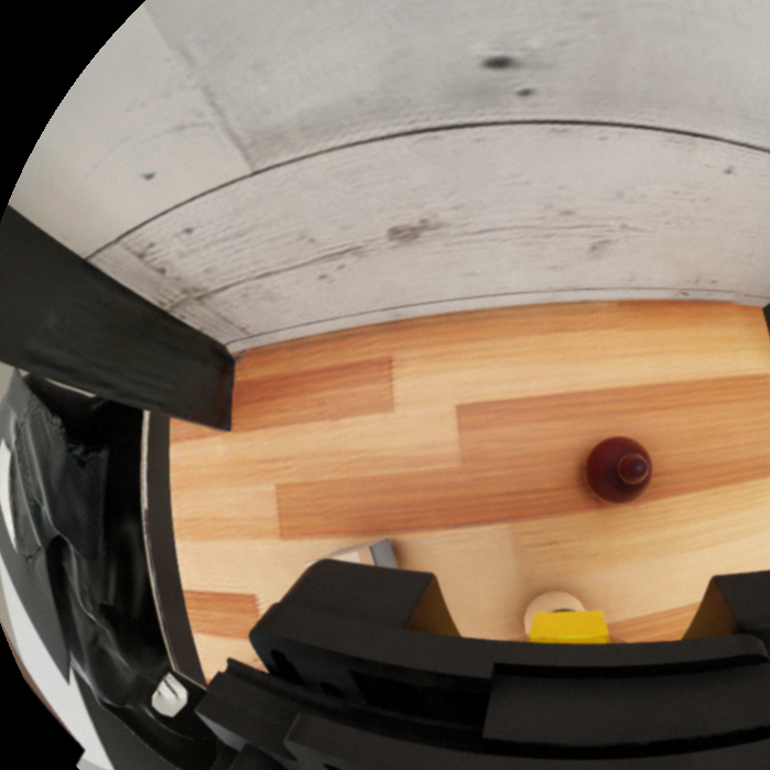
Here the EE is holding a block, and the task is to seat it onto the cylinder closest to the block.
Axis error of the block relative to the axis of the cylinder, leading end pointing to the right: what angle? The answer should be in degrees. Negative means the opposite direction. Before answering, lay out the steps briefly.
Leading end at [569, 642]
10 mm back along its center line: [569, 651]
If it were straight, that would be at [573, 651]
The difference has a component of 3.6 px to the left
At about 2.5 px/mm, that's 3.6 / 2.5 = 1.4 mm
Its back end leans asin(1.4 / 10) = 8° that way, so its leading end points to the right
Final answer: 8

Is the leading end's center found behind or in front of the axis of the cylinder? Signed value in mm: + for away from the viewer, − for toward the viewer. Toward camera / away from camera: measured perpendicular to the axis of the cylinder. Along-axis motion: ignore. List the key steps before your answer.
Leading end at [569, 642], cylinder at [563, 640]
Gap along the axis ≈ 2.6 mm
Pushed straight on, it lands at [568, 640]
Its miss has a component of 1.9 px away from the viewer
Scale that way ≈ 2.05 px/mm
Offset = 1.9 / 2.05 = 0.9 mm
Final answer: 0.9

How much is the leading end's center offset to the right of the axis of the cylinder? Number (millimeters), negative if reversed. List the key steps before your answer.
Leading end at [569, 642], cylinder at [563, 640]
Gap along the axis ≈ 2.6 mm
Pushed straight on, it lands at [568, 640]
Its miss has a component of 5.0 px to the right
Scale that way ≈ 2.33 px/mm
Offset = 5.0 / 2.33 = 2.1 mm
Final answer: 2.1
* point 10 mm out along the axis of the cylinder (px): [566, 649]
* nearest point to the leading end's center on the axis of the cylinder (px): [563, 642]
